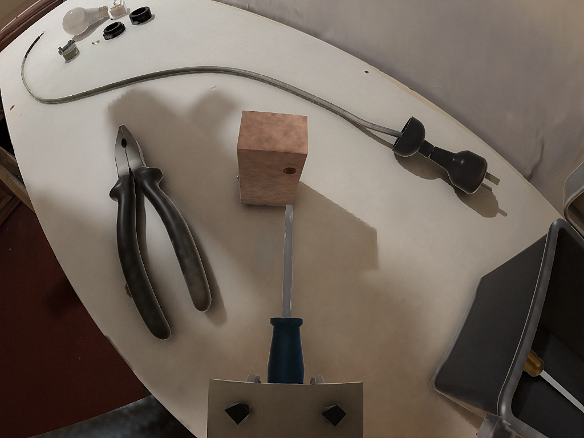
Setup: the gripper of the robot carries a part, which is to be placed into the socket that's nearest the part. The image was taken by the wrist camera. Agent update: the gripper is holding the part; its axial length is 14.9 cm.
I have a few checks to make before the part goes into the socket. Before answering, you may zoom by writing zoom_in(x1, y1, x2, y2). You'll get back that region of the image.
zoom_in(210, 120, 350, 260)
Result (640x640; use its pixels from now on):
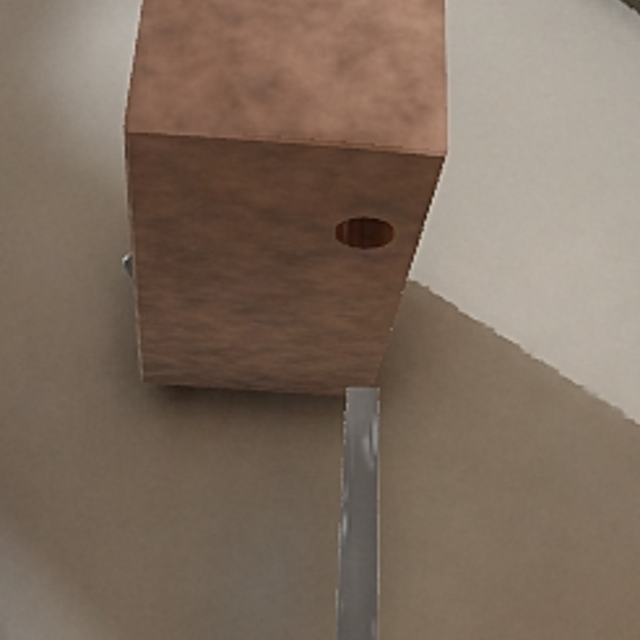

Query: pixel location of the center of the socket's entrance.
(364, 233)

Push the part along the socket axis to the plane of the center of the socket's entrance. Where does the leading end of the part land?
(366, 211)

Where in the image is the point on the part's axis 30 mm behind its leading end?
(357, 611)

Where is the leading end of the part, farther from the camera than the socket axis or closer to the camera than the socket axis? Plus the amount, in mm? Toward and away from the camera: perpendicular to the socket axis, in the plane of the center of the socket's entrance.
closer, 6 mm

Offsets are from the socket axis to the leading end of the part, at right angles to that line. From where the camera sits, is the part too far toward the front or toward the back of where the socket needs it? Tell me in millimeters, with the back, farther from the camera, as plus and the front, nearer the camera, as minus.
-6 mm

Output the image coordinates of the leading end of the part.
(362, 388)

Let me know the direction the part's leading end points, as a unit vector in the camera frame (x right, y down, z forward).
[0.02, -0.93, 0.36]

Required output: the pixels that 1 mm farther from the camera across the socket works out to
3.6

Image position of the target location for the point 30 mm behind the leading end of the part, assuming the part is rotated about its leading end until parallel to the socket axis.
(358, 610)
